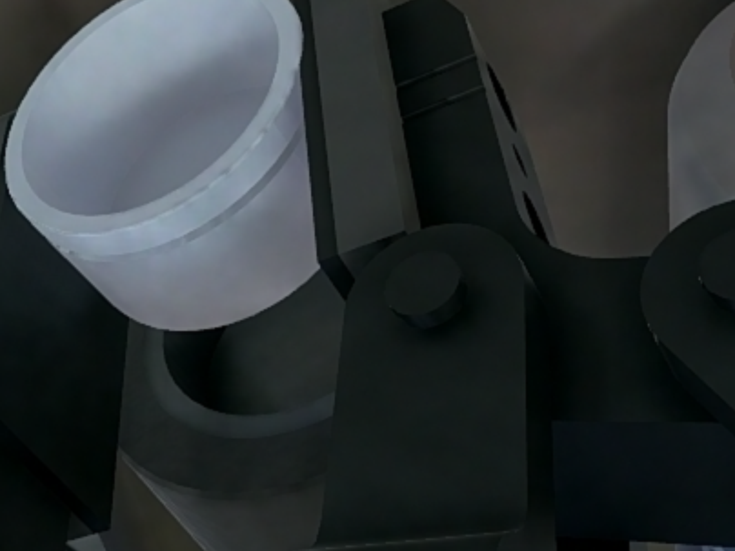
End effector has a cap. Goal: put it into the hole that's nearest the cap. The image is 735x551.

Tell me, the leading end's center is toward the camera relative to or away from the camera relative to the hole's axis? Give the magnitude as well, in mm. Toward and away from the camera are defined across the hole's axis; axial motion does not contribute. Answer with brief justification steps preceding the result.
Leading end at (230, 201), hole at (291, 290)
Gap along the axis ≈ 16.5 mm
Pushed straight in, it lands at (304, 308)
Its miss has a component of 22.1 px toward the camera
Scale that way ≈ 6.35 px/mm
Offset = 22.1 / 6.35 = 3.5 mm
=> 3.5 mm toward
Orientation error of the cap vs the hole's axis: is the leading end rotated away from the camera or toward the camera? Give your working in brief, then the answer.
Leading end at (230, 201)
10 mm back along its center line: (181, 138)
If it were straight, that would be at (181, 129)
The difference has a component of 6.9 px toward the camera
At about 5.68 px/mm, that's 6.9 / 5.68 = 1.2 mm
Its back end leans asin(1.2 / 10) = 7° that way, so its leading end points away from the camera
=> Away
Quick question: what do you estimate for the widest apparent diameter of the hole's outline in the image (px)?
298
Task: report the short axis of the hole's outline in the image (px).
196
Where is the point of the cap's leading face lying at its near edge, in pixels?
(298, 296)
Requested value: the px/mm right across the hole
9.4
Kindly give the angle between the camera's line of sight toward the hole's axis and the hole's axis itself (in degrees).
50
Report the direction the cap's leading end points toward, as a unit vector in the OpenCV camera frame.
[0.50, 0.63, 0.59]
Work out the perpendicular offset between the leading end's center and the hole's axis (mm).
3.5
